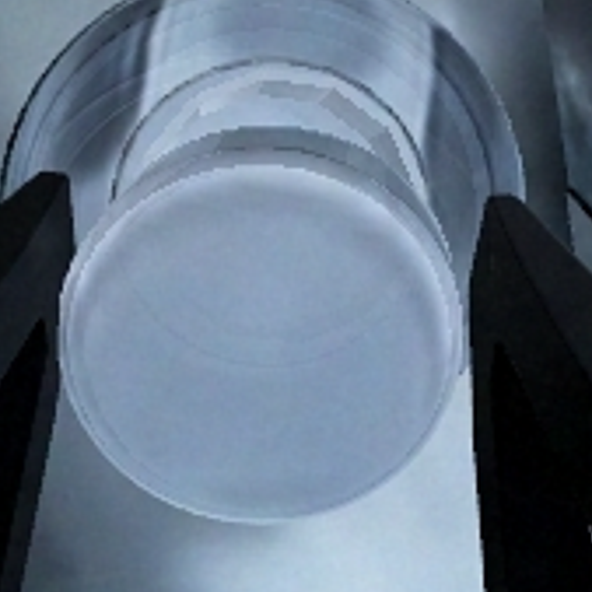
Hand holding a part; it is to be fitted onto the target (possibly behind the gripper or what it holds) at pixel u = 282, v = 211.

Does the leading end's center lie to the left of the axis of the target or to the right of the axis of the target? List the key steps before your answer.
Leading end at [268, 306], target at [282, 211]
Gap along the axis ≈ 10.4 mm
Pushed straight on, it lands at [262, 300]
Its miss has a component of 19.9 px left
Scale that way ≈ 8.19 px/mm
Offset = 19.9 / 8.19 = 2.4 mm
So: left

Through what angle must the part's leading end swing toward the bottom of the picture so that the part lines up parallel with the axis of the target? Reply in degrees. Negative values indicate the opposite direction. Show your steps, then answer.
Leading end at [268, 306]
20 mm back along its center line: [269, 347]
If it were straight, that would be at [282, 322]
The difference has a component of 25.9 px toward the bottom of the picture
At about 10.04 px/mm, that's 25.9 / 10.04 = 2.6 mm
Its rear end leans asin(2.6 / 20) = 7° that way, so its leading end points toward the top of the picture
So: 7

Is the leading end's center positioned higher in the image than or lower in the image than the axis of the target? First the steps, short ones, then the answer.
Leading end at [268, 306], target at [282, 211]
Gap along the axis ≈ 10.4 mm
Pushed straight on, it lands at [262, 300]
Its miss has a component of 89.3 px toward the bottom of the picture
Scale that way ≈ 7.95 px/mm
Offset = 89.3 / 7.95 = 11.2 mm
So: lower

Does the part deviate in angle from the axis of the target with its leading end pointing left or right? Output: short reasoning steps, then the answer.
Leading end at [268, 306]
20 mm back along its center line: [269, 347]
If it were straight, that would be at [282, 322]
The difference has a component of 12.1 px left
At about 10.5 px/mm, that's 12.1 / 10.5 = 1.2 mm
Its rear end leans asin(1.2 / 20) = 3° that way, so its leading end points right
So: right
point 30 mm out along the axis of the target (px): [306, 208]
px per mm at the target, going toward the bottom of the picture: 8.0
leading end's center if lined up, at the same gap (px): [289, 210]
